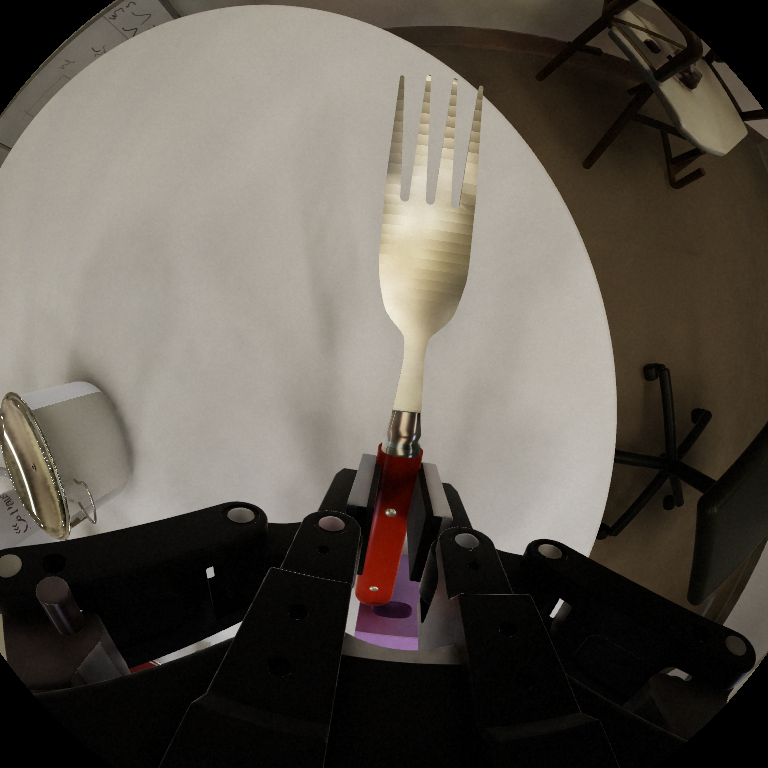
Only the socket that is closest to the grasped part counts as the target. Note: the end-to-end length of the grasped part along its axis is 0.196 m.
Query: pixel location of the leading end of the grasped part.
(372, 602)

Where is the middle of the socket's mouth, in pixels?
(391, 609)

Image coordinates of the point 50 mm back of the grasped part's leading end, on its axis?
(382, 536)

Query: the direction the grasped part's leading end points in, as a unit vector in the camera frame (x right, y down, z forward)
[-0.10, 0.93, 0.35]

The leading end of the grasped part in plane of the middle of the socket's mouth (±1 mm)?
Yes

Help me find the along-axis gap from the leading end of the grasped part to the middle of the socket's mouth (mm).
0.5 mm

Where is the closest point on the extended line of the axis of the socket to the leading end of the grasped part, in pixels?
(392, 608)

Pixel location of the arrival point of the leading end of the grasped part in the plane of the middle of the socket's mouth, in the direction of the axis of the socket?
(372, 602)

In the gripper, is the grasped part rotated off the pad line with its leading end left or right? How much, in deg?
Right, 2°

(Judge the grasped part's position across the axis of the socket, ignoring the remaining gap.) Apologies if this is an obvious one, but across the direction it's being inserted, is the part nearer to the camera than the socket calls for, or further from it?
further

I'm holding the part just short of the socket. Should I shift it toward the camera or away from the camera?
I should shift it toward the camera.

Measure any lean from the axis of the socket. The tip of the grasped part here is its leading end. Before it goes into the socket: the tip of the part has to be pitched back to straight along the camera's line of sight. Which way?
Toward the lens

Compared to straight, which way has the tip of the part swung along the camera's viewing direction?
Away from the camera

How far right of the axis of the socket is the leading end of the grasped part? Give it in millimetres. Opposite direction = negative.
-9.9

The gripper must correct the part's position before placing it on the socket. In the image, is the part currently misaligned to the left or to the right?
To the left

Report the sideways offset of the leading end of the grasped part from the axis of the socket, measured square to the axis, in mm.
10.2 mm
